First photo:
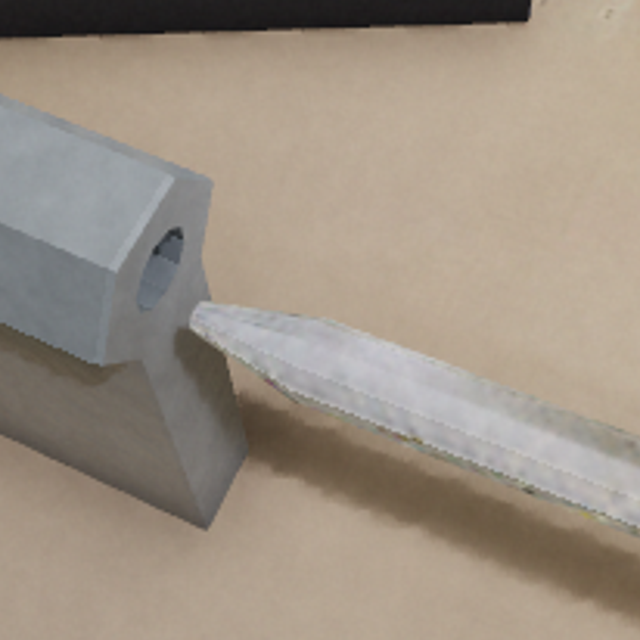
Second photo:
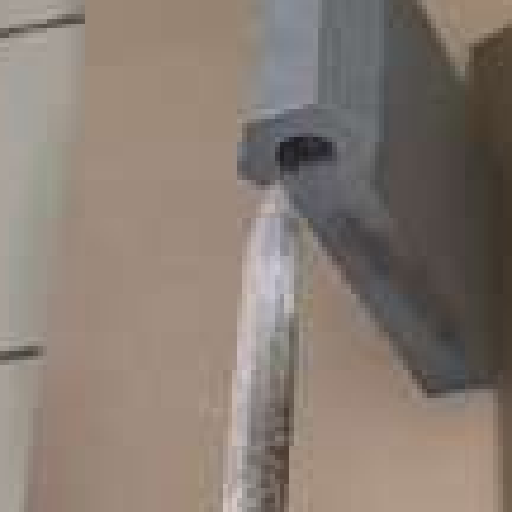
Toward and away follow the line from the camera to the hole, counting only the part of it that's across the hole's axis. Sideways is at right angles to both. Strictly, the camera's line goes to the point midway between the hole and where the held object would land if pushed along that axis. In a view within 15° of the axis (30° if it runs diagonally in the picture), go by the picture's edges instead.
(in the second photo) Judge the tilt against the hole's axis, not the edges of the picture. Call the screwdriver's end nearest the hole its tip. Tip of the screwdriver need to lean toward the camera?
Yes
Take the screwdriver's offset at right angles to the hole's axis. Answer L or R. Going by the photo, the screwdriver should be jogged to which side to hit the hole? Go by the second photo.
R
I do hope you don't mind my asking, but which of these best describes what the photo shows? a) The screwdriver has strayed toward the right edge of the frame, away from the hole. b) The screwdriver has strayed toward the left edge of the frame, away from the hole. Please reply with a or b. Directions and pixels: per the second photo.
b
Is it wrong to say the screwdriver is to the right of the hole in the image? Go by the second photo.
Yes
